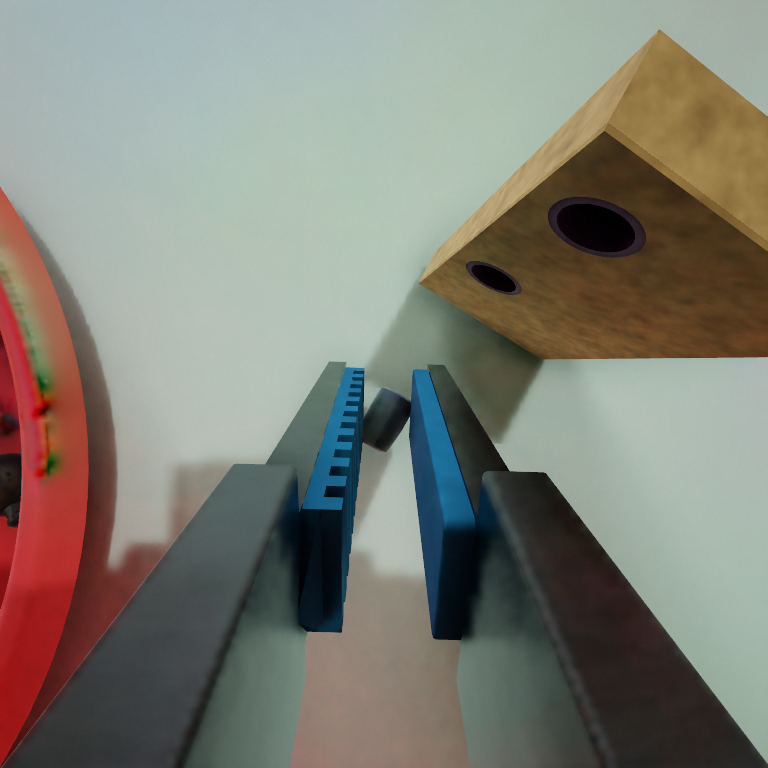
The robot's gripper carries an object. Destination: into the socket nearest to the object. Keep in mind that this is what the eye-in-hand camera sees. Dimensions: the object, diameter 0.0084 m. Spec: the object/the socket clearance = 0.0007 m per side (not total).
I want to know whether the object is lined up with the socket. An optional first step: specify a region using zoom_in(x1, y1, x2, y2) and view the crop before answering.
zoom_in(320, 180, 600, 460)
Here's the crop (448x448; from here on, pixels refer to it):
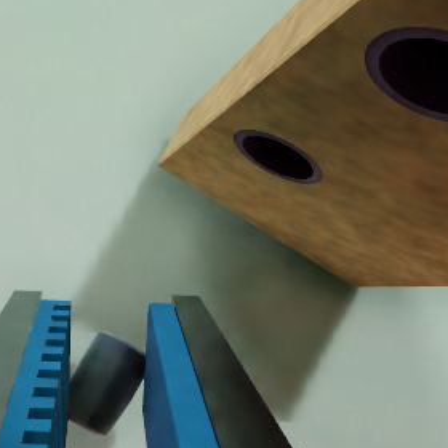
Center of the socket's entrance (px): x=277, y=157
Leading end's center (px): x=126, y=344
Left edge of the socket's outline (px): x=242, y=139
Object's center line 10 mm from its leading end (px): x=88, y=409
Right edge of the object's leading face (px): x=153, y=360
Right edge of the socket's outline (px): x=312, y=176
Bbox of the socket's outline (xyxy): [242, 135, 313, 179]
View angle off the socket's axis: 70°
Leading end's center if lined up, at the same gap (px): x=162, y=364
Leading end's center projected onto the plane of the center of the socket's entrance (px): x=233, y=153
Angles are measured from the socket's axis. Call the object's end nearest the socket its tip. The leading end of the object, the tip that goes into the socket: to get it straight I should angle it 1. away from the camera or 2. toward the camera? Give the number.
2
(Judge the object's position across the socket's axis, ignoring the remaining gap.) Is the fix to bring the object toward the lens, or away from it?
Toward the lens, 6 mm.
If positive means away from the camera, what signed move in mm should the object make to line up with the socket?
-6 mm
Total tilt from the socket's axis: 7°
